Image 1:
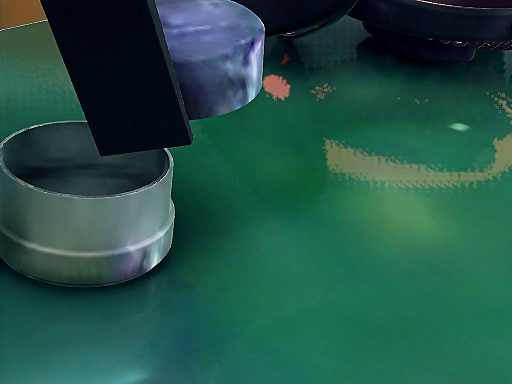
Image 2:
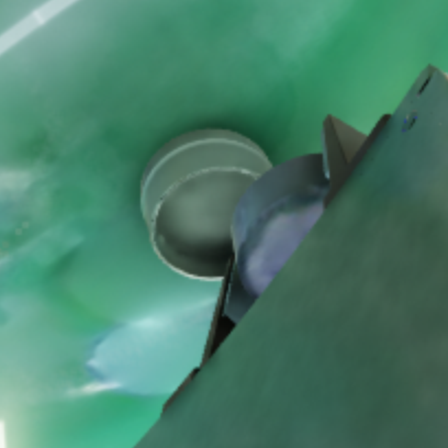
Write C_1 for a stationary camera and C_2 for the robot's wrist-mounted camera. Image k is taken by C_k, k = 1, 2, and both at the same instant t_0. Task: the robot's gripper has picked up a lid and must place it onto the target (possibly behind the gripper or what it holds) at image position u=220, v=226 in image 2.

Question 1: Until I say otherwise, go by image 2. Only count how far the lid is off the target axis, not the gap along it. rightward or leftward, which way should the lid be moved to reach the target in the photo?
leftward

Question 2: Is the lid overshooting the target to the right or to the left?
right

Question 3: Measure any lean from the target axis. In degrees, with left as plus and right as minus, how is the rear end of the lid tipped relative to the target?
+7°

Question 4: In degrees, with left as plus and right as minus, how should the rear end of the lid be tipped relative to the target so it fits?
-7°
